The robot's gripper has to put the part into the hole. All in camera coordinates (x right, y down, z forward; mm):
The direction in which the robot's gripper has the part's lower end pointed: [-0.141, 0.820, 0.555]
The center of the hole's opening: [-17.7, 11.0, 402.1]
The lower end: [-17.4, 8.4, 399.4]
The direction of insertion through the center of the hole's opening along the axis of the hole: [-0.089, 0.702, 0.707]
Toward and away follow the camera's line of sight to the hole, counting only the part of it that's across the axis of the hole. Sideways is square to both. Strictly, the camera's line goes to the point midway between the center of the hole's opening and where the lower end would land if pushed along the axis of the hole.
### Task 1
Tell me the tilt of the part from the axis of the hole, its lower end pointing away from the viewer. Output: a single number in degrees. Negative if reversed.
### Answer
-11
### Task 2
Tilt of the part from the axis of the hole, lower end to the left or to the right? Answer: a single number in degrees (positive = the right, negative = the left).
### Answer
-3
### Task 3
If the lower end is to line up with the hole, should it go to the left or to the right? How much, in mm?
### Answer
0.0 mm
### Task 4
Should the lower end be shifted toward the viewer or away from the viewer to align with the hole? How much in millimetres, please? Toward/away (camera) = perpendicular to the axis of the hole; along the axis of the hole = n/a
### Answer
0.0 mm
